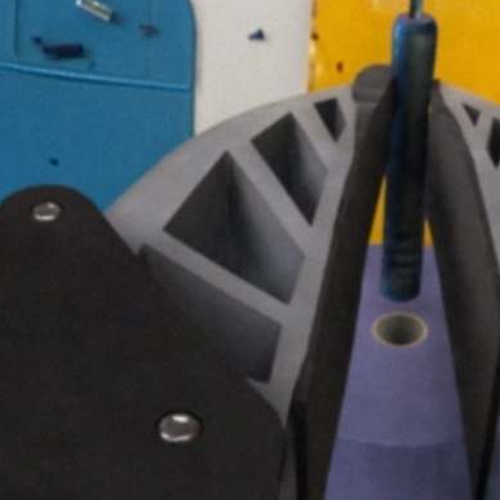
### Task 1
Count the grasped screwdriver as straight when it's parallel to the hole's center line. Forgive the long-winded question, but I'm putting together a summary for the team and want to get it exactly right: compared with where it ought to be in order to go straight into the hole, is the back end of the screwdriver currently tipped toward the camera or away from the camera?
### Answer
Away
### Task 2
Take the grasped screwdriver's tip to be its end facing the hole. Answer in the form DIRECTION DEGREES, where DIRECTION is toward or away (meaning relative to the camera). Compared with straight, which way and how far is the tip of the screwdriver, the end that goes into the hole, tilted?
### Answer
toward 3
